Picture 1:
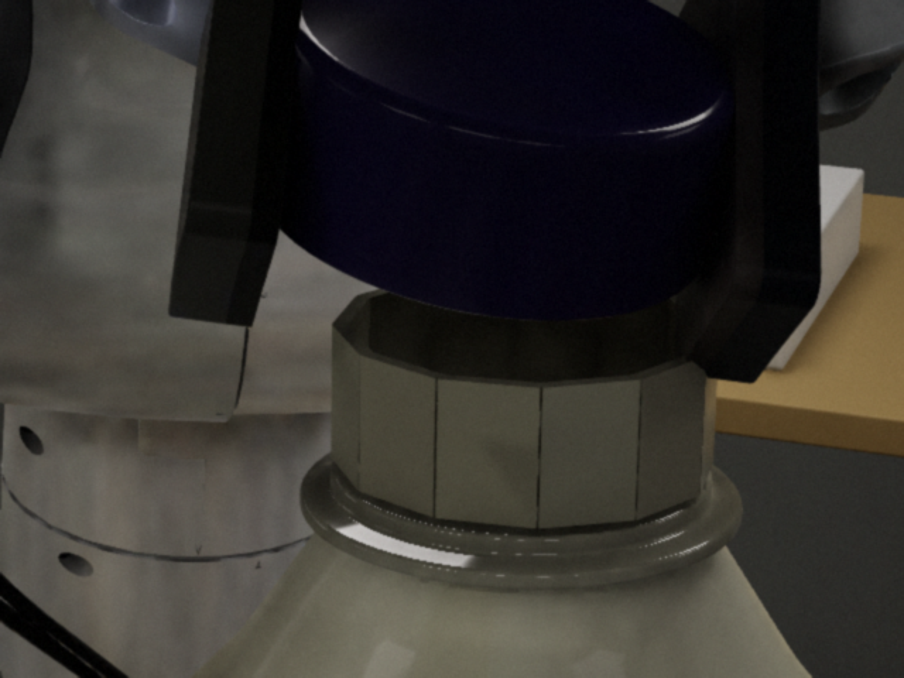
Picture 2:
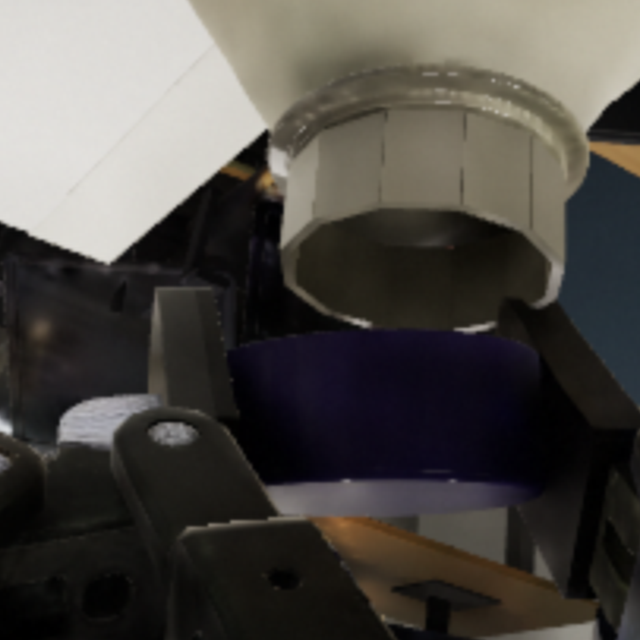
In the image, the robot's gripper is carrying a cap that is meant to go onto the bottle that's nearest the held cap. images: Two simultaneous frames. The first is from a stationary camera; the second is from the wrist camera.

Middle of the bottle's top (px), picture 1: (527, 324)
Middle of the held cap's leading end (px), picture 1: (479, 214)
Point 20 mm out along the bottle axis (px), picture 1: (533, 110)
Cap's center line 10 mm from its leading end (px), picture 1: (499, 112)
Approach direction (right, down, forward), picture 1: [-0.02, 0.95, 0.31]
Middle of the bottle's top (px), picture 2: (418, 274)
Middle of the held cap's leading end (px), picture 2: (367, 363)
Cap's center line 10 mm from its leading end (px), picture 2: (369, 443)
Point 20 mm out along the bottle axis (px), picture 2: (410, 423)
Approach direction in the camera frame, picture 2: [0.15, -0.88, 0.46]
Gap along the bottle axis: 11.5 mm
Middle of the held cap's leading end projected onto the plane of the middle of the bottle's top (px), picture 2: (373, 282)
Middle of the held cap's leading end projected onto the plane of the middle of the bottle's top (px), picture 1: (476, 337)
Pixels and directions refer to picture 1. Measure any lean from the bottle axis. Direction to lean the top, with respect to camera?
Away from the camera.
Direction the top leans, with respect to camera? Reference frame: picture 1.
Toward the camera.
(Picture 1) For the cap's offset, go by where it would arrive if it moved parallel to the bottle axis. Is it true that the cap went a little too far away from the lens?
No
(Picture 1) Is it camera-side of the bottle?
Yes.
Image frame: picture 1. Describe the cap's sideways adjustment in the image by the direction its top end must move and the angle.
Left, 9.0°
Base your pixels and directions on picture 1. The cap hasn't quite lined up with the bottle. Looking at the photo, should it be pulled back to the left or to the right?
It should be pulled back to the right.
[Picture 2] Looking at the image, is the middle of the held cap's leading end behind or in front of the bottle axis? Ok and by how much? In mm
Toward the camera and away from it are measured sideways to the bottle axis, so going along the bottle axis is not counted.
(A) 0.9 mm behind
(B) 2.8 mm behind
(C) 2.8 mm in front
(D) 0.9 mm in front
B
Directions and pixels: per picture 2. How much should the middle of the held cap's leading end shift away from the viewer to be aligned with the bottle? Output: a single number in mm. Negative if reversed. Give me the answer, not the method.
-2.8
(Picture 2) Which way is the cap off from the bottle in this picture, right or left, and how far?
Left, 5.6 mm
